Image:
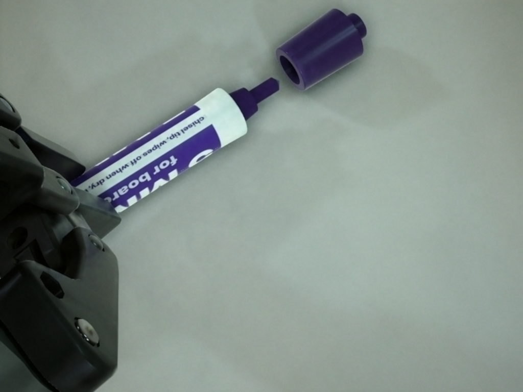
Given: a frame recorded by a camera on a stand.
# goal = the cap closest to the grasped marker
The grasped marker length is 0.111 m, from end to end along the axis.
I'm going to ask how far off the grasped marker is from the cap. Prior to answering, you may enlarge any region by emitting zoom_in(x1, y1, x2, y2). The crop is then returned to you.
zoom_in(160, 30, 310, 180)
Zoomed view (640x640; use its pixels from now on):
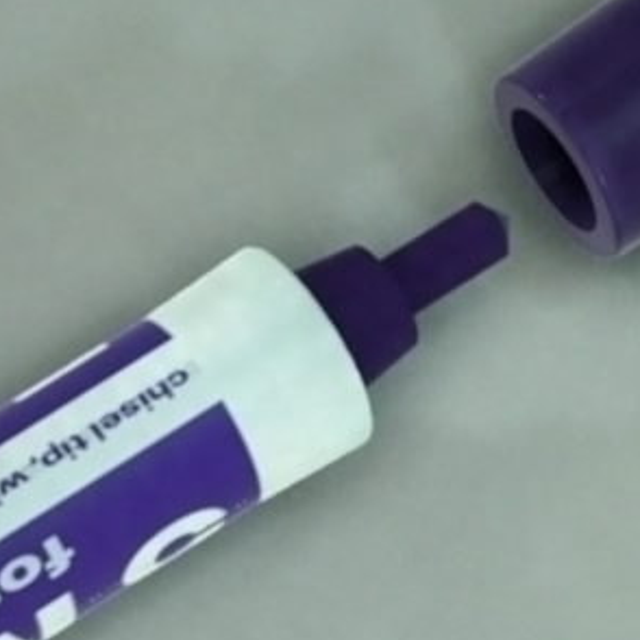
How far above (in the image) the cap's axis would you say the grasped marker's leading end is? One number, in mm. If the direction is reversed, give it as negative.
-1.1
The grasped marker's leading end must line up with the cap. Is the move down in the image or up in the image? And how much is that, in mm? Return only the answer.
Up, 1.1 mm
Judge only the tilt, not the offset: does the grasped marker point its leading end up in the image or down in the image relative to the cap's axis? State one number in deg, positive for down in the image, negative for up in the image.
1.2
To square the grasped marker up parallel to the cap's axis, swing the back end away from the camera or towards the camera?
Away
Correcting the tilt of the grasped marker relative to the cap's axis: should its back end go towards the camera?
No
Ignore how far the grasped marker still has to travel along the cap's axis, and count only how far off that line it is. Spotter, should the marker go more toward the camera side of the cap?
No
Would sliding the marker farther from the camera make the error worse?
No
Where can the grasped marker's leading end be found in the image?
[509, 216]
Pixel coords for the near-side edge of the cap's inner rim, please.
[571, 158]
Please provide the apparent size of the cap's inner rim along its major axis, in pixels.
145 px
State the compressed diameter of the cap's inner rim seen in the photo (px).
43 px
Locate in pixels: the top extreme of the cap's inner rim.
[513, 108]
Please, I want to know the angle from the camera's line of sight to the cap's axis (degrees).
72.8°
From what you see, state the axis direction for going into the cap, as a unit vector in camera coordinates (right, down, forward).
[0.81, -0.56, 0.18]
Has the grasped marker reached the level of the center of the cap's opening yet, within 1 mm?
No
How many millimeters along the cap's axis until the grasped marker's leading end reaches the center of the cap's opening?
5.7 mm
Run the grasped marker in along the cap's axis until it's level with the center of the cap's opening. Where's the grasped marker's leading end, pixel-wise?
[569, 177]
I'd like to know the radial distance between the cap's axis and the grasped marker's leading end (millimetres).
2.7 mm
